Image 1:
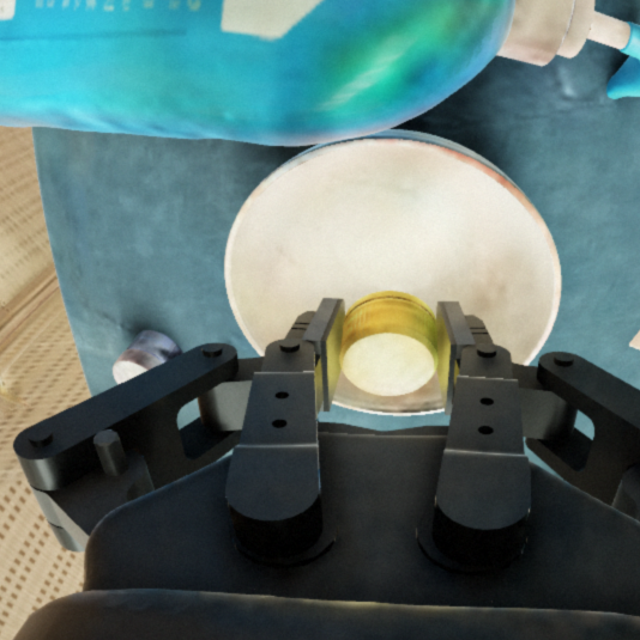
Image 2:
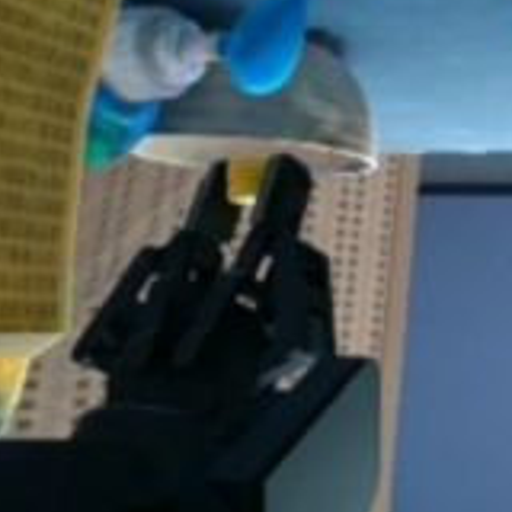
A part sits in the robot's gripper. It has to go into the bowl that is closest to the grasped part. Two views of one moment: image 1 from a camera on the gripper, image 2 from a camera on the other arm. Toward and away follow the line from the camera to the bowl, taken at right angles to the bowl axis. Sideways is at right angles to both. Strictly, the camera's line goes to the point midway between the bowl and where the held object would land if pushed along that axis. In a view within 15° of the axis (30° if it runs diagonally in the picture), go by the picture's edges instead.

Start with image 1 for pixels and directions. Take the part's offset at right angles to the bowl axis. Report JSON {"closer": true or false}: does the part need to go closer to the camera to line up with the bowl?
{"closer": true}
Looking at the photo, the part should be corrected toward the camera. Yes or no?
Yes
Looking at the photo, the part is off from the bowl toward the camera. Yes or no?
No
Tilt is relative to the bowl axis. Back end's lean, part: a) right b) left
a
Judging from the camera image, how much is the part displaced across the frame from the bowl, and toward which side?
1.6 mm toward the right
